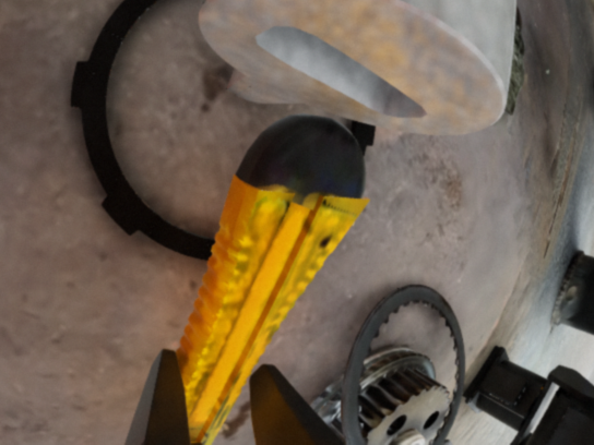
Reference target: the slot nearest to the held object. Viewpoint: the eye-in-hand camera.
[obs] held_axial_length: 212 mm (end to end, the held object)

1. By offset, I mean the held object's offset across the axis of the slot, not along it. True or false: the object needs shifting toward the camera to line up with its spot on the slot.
True

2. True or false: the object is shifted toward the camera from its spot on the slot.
False

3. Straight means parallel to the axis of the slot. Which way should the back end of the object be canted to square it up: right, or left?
It should be canted right.

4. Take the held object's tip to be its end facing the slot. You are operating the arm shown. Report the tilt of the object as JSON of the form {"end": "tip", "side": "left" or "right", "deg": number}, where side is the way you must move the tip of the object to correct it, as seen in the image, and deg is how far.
{"end": "tip", "side": "left", "deg": 6}

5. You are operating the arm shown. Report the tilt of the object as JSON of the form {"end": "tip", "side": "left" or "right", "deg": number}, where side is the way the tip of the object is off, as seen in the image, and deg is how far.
{"end": "tip", "side": "right", "deg": 6}
